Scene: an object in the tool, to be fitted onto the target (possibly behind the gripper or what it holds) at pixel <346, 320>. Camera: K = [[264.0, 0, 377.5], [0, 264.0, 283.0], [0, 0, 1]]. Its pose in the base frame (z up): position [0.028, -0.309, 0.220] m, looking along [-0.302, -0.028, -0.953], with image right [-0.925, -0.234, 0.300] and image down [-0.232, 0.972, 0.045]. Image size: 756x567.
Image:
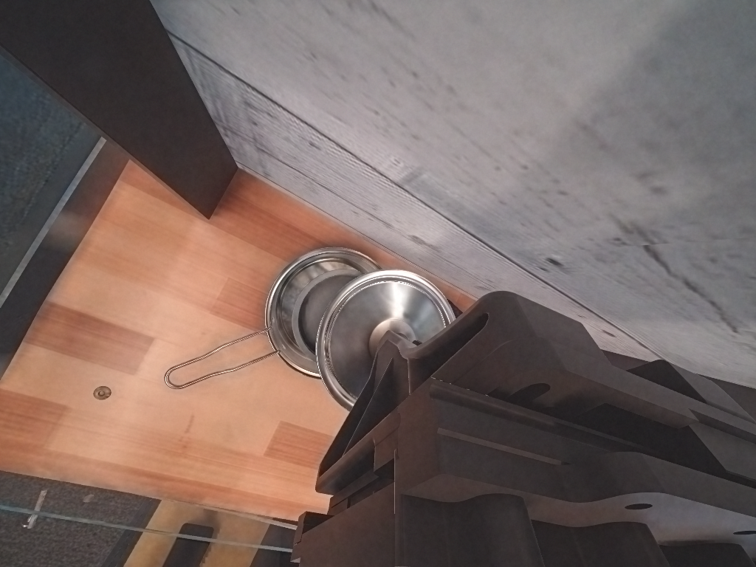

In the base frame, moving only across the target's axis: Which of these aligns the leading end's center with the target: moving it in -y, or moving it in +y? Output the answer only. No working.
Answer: -y

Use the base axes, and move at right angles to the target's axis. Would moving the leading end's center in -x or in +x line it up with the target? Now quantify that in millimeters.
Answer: +x, 30.4 mm

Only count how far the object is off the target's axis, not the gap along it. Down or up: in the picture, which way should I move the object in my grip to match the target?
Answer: up

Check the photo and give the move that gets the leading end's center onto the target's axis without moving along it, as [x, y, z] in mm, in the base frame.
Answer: [30.4, -7.2, 0.0]

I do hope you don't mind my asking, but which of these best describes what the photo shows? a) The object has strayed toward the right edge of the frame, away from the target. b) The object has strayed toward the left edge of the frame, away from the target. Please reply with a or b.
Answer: a

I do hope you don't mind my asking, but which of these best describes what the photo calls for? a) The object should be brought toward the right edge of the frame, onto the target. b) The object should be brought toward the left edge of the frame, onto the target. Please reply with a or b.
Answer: b

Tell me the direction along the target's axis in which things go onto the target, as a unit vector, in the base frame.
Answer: [0.00, 0.00, -1.00]

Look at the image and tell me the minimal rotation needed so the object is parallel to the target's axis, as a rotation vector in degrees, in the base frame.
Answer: [-4, -3, 0]

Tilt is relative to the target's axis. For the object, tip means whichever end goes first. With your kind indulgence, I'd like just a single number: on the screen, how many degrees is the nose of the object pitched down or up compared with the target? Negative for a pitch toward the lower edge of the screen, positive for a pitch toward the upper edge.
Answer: -5°

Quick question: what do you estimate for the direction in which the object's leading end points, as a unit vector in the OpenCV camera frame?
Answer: [-0.26, 0.04, 0.96]

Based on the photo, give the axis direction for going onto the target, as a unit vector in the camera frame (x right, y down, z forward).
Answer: [-0.30, -0.05, 0.95]

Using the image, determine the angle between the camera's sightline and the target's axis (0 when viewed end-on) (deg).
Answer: 15°

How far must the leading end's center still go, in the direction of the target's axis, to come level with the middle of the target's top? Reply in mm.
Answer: Unclear when looking along the axis: probably 0 to 15 mm. A look from the side would help.

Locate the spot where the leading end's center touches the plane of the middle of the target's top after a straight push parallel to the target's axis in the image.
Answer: (386, 339)
